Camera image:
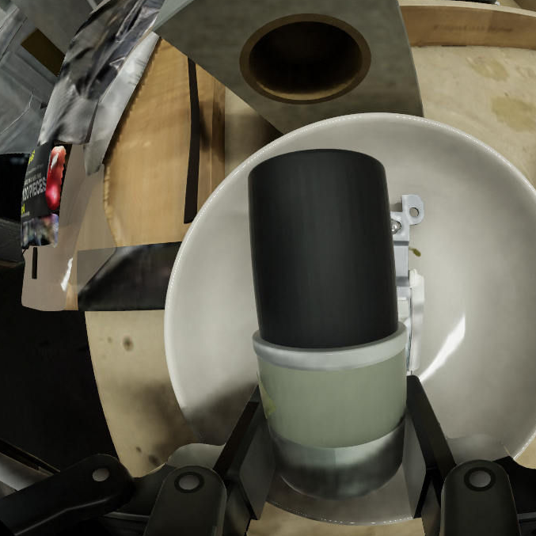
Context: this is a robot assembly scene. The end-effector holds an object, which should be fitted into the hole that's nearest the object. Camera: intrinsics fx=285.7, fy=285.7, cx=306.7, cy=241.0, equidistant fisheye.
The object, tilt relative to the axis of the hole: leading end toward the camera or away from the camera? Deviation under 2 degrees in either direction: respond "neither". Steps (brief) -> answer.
If it were straight, the object would be seen about 65° from end-on
It's seen about 73° from end-on
Its tail end leans 73 - 65 = 8° away from the camera, so its leading end points toward the camera
Answer: toward
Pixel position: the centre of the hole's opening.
[305, 65]
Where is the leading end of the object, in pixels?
[315, 170]
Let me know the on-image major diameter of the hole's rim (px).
114
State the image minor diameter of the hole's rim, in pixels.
78
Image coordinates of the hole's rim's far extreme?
[309, 99]
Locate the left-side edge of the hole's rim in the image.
[249, 73]
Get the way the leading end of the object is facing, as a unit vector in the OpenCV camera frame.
[-0.08, -1.00, 0.04]
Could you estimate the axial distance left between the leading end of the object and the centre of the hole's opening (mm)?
37.4
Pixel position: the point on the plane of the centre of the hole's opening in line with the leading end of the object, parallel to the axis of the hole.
[305, 65]
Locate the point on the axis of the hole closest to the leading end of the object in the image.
[316, 170]
